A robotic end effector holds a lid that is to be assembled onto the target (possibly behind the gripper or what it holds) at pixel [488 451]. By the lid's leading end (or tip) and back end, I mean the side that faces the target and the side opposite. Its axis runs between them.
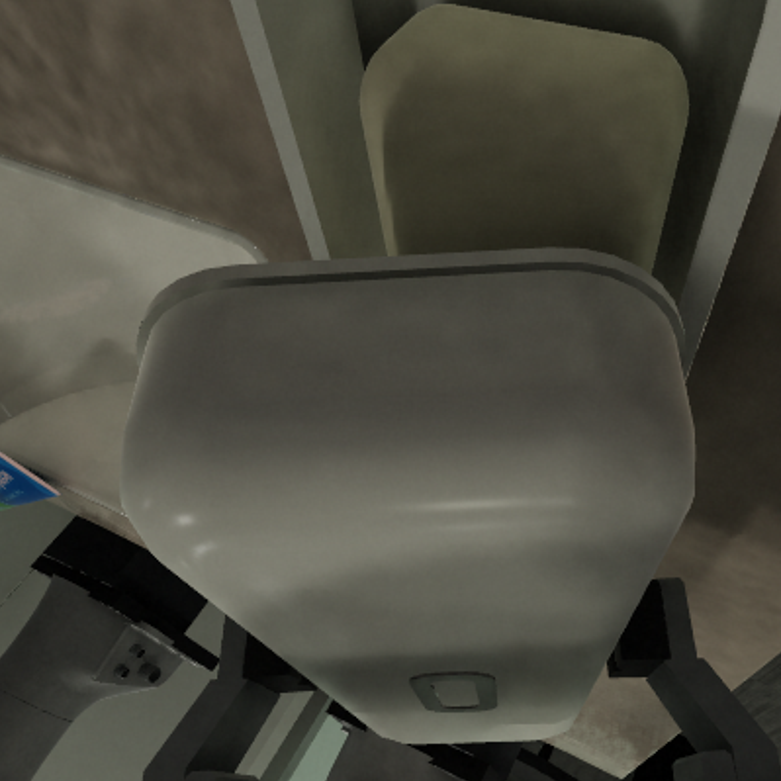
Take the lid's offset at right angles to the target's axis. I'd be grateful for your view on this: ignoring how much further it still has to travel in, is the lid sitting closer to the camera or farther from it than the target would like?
farther
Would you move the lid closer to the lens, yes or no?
Yes
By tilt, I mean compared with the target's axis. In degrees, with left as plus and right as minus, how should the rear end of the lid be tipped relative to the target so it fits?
+27°
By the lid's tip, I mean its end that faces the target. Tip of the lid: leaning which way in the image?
Left
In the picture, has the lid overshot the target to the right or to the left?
It has overshot to the right.
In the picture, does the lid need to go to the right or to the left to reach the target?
It needs to go to the left.
